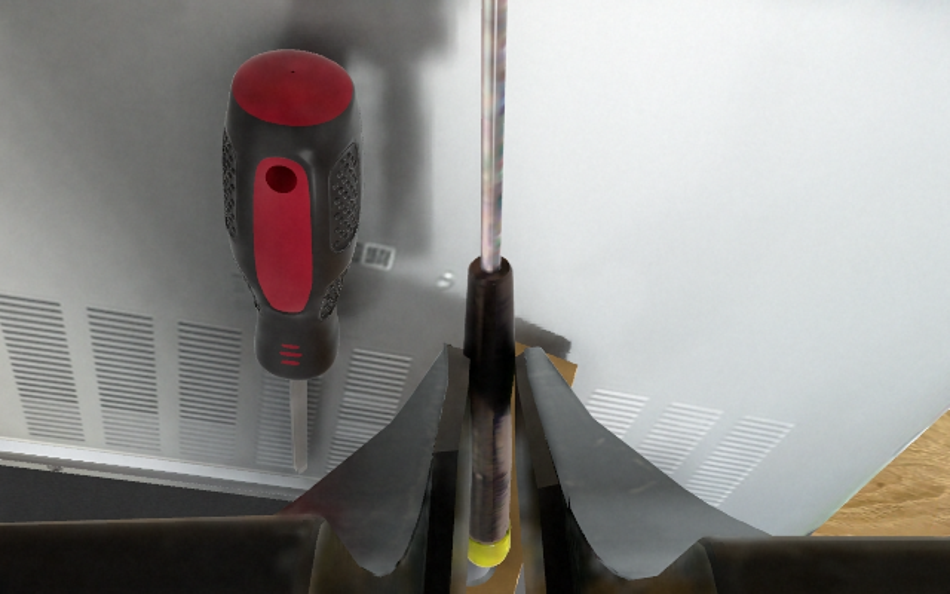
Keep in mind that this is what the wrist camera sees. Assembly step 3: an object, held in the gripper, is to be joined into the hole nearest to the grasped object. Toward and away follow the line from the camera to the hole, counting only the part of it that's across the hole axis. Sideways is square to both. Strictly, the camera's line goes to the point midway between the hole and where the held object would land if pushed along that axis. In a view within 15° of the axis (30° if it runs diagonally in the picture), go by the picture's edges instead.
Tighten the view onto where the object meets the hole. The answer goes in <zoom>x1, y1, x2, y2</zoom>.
<zoom>390, 414, 570, 594</zoom>
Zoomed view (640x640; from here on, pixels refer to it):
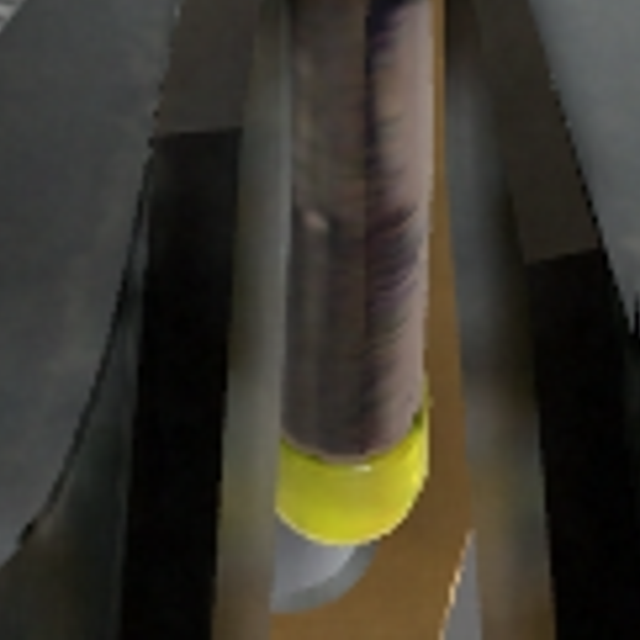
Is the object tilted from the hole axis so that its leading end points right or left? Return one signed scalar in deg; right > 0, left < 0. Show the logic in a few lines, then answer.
Leading end at (342,480)
30 mm back along its center line: (346,214)
If it were straight, that would be at (456,236)
The difference has a component of 109.7 px left
At about 18.24 px/mm, that's 109.7 / 18.24 = 6.0 mm
Its rear end leans asin(6.0 / 30) = 12° that way, so its leading end points right
Answer: 12
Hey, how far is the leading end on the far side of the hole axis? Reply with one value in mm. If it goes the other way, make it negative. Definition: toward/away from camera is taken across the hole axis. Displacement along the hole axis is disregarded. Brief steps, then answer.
Leading end at (342,480), hole at (274,505)
Gap along the axis ≈ 9.1 mm
Pushed straight in, it lands at (312,543)
Its miss has a component of 17.1 px closer to the camera
Scale that way ≈ 14.22 px/mm
Offset = 17.1 / 14.22 = 1.2 mm
Answer: -1.2
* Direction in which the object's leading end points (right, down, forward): [0.00, 0.70, 0.71]
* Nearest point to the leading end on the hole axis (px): (302,441)
